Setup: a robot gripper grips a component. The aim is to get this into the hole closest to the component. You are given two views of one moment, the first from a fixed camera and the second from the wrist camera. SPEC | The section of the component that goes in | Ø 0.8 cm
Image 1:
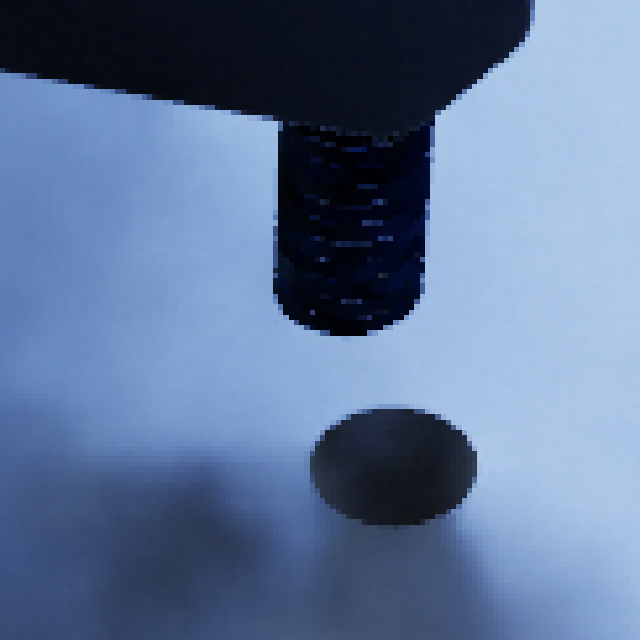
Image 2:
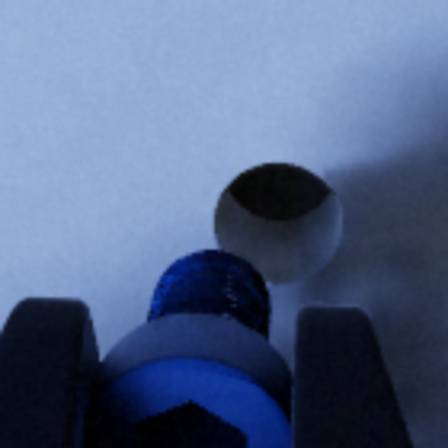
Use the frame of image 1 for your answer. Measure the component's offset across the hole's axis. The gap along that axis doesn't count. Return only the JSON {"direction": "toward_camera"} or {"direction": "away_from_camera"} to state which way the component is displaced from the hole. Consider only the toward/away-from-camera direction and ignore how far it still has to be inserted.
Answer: {"direction": "away_from_camera"}
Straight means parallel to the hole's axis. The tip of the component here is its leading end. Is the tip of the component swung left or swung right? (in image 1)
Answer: It's swung left.
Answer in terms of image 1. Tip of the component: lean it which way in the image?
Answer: Right
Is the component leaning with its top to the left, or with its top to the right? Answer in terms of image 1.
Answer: Top to the right
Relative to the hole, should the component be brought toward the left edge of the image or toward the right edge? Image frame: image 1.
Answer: It should be brought toward the right edge.
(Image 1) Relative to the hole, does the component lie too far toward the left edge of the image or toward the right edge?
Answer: It lies too far toward the left edge.
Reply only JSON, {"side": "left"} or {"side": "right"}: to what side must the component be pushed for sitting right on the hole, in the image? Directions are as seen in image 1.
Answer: {"side": "right"}
